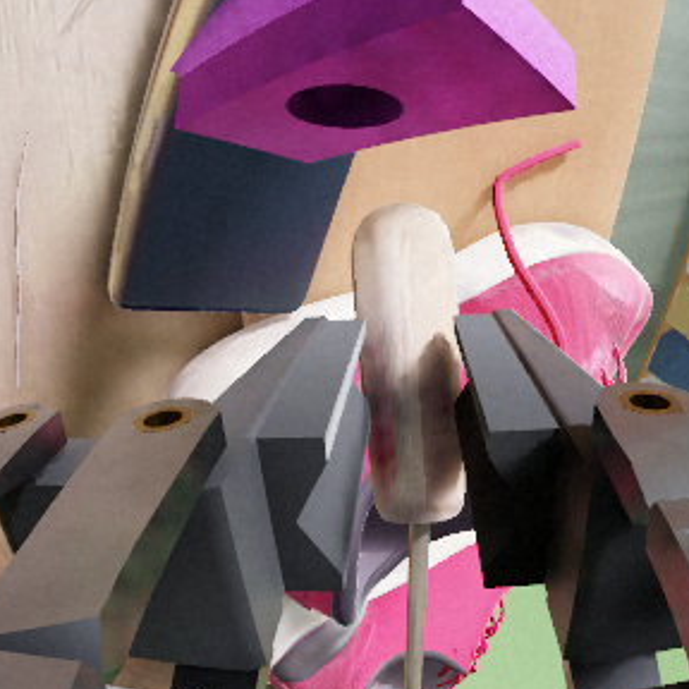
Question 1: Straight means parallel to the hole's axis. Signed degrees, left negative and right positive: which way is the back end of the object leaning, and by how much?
+6°
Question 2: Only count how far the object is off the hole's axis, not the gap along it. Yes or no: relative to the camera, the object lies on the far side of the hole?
No
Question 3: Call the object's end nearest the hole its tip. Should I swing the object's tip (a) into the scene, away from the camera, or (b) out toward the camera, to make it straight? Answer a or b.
b
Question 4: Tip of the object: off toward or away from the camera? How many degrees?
Away, 5°
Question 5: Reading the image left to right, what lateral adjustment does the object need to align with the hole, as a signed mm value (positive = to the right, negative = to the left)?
-13.3 mm
